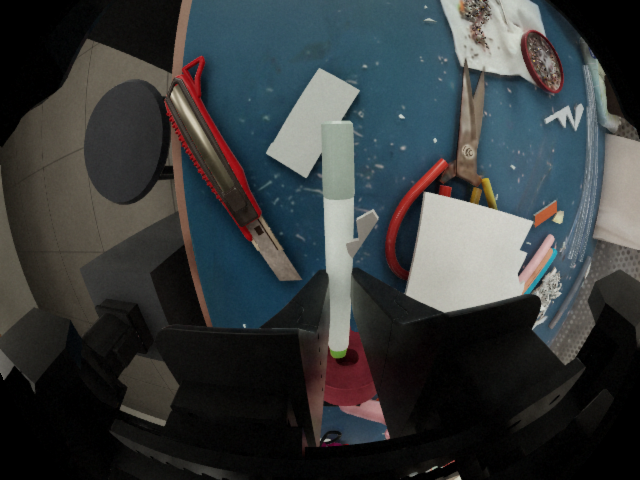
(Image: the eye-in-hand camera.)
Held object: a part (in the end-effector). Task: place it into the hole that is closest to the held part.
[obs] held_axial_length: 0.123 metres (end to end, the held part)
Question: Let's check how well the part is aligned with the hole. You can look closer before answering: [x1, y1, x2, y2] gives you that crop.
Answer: [300, 280, 400, 380]
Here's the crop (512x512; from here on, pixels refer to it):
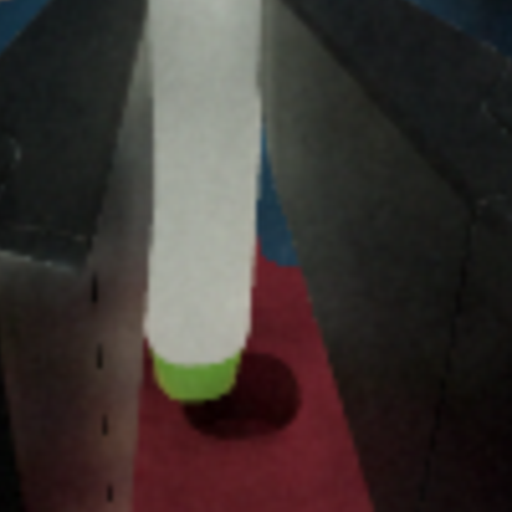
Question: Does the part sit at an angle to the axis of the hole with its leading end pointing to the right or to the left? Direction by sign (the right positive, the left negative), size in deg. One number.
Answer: -1
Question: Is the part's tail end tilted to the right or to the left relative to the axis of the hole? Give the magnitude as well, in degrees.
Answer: right, 1 degree
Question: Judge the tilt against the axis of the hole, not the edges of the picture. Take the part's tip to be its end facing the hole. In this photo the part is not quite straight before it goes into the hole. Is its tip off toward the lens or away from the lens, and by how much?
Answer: Away from the lens, 8°
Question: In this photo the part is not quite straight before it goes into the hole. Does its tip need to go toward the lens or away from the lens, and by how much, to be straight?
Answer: Toward the lens, 8°
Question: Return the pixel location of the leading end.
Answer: (195, 373)
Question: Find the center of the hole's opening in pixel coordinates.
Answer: (239, 394)
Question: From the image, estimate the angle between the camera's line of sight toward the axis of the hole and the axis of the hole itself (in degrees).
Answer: 41 degrees
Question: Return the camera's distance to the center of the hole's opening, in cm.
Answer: 15.3 cm
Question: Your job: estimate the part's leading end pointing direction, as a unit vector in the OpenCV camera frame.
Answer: [0.04, 0.88, 0.47]
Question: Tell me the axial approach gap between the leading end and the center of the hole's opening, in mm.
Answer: 4.2 mm
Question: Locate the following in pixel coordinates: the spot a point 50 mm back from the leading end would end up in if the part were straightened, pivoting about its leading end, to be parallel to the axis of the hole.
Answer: (186, 19)
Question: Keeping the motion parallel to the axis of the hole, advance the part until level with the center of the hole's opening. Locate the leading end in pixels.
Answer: (195, 396)
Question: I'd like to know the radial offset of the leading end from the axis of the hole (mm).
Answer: 5.3 mm
